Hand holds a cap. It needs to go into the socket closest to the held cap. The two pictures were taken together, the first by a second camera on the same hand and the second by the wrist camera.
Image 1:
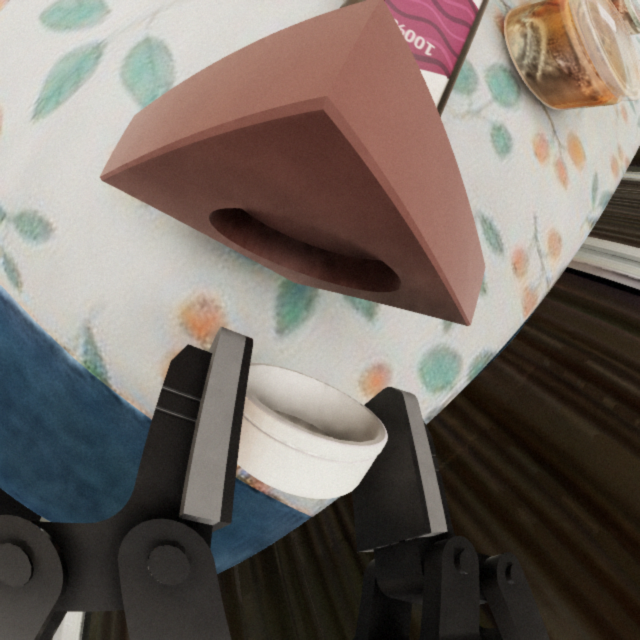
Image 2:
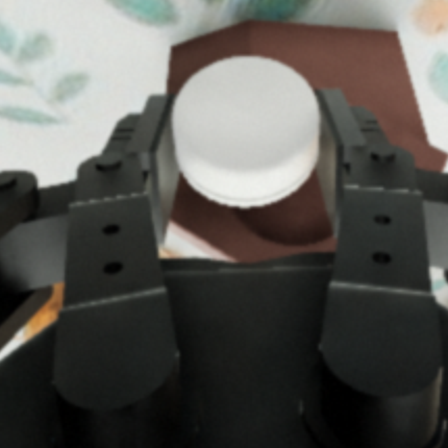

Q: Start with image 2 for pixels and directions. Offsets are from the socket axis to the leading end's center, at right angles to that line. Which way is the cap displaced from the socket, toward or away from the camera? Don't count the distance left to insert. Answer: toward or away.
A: toward

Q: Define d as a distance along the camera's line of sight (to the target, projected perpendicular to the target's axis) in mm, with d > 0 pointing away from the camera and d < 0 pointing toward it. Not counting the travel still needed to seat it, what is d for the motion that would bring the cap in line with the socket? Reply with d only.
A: 1.2

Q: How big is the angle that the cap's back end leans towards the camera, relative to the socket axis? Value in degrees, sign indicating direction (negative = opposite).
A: -9
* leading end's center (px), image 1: (312, 399)
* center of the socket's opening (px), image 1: (303, 255)
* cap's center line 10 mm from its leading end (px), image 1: (295, 436)
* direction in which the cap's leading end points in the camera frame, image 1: [0.40, -0.91, -0.09]
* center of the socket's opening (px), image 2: (293, 173)
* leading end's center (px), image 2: (247, 141)
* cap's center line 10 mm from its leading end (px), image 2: (246, 119)
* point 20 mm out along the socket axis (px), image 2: (295, 149)
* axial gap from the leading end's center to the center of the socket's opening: 28.8 mm
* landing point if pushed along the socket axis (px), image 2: (250, 177)
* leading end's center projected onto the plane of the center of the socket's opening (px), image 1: (355, 278)

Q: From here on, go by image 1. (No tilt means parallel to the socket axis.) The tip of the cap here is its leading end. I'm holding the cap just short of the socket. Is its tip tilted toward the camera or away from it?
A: Toward the camera.

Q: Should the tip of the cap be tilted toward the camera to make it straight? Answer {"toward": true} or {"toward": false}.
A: {"toward": false}
